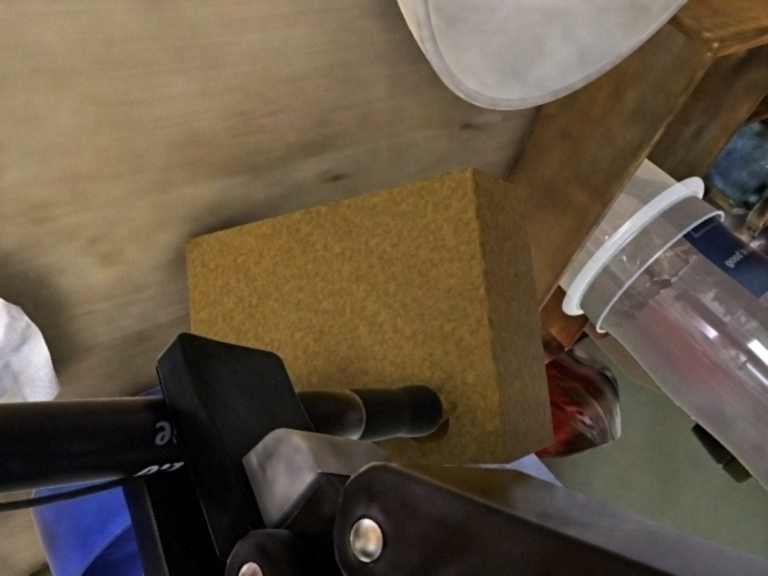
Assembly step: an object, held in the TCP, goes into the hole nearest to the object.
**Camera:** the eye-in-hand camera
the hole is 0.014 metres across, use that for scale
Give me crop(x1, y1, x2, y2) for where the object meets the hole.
crop(330, 300, 550, 520)
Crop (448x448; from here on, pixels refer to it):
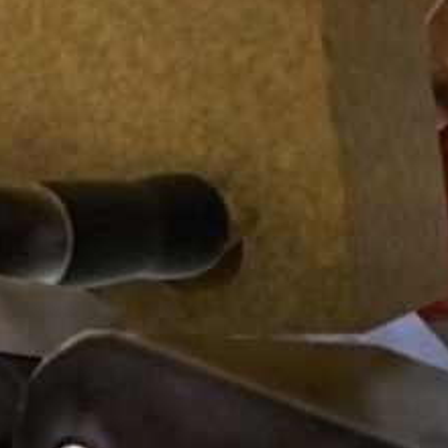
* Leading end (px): (249, 217)
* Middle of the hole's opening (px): (194, 242)
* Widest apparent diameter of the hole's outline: 110 px
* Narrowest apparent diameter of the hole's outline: 93 px
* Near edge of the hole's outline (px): (241, 231)
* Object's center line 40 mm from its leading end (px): (62, 235)
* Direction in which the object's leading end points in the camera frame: [0.56, 0.09, 0.82]
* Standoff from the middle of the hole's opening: 0.0021 m
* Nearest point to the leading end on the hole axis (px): (187, 244)
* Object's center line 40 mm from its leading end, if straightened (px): (74, 257)
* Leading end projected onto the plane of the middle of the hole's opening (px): (257, 216)

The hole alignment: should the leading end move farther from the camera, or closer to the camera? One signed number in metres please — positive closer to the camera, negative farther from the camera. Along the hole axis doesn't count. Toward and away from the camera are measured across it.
-0.0098

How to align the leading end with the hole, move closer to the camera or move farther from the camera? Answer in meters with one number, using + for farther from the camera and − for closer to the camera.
0.0098

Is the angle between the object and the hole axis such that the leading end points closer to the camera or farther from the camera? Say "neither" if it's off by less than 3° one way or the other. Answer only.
neither

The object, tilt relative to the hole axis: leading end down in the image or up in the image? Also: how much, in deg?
Down, 4°

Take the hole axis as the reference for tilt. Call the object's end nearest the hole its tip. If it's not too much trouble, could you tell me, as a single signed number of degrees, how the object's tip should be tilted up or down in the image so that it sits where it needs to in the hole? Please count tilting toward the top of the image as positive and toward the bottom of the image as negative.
+4°
